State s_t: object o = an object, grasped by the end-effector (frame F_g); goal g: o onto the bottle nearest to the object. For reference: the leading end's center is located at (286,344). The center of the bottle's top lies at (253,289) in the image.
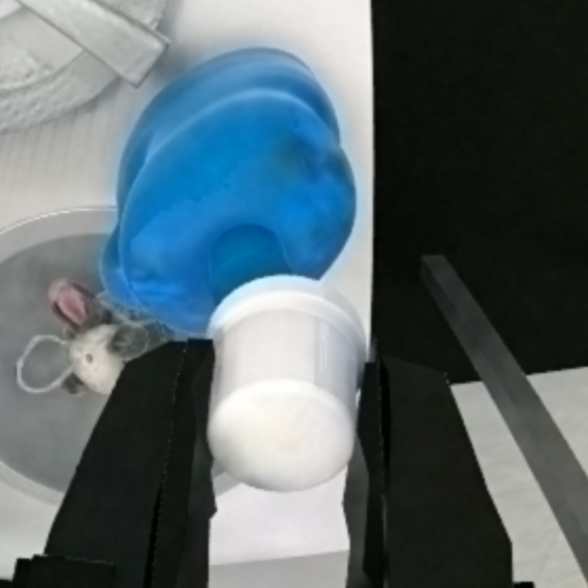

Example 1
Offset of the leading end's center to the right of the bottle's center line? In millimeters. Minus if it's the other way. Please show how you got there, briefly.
Leading end at (286,344), bottle at (253,289)
Gap along the axis ≈ 19.1 mm
Pushed straight on, it lands at (272,285)
Its miss has a component of 19.7 px to the right
Scale that way ≈ 5.45 px/mm
Offset = 19.7 / 5.45 = 3.6 mm
=> 3.6

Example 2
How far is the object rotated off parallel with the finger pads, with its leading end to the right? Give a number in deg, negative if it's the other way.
-1

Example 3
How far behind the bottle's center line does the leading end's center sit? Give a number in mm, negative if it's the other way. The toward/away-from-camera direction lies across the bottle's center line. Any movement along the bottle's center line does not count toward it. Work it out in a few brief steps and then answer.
Leading end at (286,344), bottle at (253,289)
Gap along the axis ≈ 19.1 mm
Pushed straight on, it lands at (272,285)
Its miss has a component of 0.1 px toward the viewer
Scale that way ≈ 4.72 px/mm
Offset = 0.1 / 4.72 = 0.0 mm
=> 0.0

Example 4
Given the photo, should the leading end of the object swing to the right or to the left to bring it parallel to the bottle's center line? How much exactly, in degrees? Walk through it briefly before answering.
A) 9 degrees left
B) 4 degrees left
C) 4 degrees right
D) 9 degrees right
Leading end at (286,344)
20 mm back along its center line: (282,426)
If it were straight, that would be at (304,426)
The difference has a component of 21.8 px to the left
At about 7.37 px/mm, that's 21.8 / 7.37 = 3.0 mm
Its tail end leans asin(3.0 / 20) = 9° that way, so its leading end points to the right
=> A

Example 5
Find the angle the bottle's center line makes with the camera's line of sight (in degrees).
30

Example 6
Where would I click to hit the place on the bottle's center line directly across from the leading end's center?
(263,348)
